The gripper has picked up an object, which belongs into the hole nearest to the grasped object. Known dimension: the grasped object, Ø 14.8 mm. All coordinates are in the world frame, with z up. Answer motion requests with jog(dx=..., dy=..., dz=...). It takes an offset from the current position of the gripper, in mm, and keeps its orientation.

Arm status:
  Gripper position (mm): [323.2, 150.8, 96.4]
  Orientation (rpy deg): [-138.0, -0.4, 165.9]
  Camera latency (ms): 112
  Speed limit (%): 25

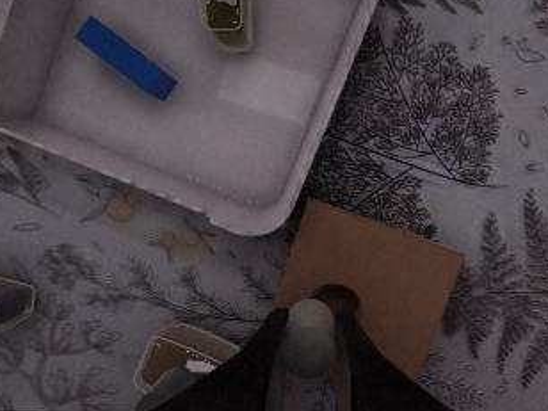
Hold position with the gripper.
jog(dx=0.0, dy=0.0, dz=0.0)
